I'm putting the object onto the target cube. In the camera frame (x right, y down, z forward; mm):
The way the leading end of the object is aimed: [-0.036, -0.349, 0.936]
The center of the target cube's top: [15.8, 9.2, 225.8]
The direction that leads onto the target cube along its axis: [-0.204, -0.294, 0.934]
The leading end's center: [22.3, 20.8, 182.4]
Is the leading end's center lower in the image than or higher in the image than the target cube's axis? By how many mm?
higher, 2.0 mm

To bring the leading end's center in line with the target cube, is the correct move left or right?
right

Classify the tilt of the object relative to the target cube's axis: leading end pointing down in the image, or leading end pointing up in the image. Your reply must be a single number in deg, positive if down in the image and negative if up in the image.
-3

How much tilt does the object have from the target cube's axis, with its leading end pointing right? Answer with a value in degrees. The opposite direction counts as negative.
10
